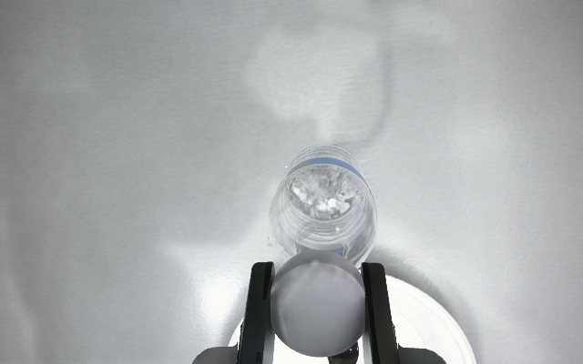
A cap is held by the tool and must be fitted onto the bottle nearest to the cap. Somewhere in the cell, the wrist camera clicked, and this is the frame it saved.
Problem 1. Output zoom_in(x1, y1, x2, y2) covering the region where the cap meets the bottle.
zoom_in(180, 140, 400, 360)
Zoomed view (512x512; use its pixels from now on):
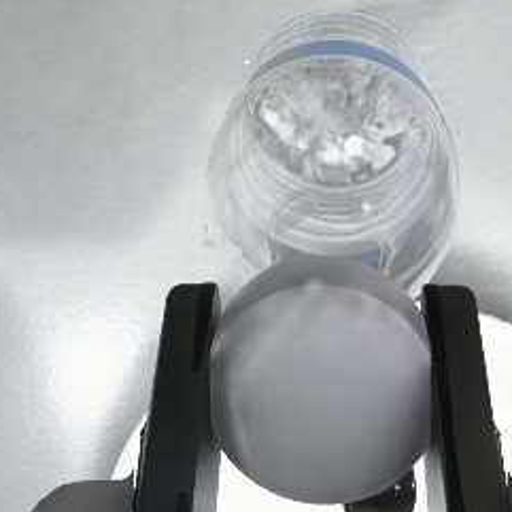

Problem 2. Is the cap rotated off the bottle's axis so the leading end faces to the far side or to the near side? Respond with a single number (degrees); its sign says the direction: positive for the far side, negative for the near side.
1

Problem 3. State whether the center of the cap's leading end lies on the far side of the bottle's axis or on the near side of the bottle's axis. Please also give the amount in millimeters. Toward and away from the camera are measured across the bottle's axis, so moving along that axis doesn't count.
Near side, 6.8 mm

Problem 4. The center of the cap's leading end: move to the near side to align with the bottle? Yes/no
No
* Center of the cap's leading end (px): (322, 358)
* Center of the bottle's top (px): (328, 264)
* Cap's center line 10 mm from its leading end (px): (321, 391)
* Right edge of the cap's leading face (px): (433, 365)
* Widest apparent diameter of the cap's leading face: 221 px
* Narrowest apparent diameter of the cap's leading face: 206 px
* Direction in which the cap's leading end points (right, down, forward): [0.07, -0.16, 0.98]
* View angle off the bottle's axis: 19 deg
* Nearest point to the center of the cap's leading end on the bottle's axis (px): (322, 405)
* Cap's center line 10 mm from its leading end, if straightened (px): (320, 392)
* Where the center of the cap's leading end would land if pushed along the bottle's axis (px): (328, 230)
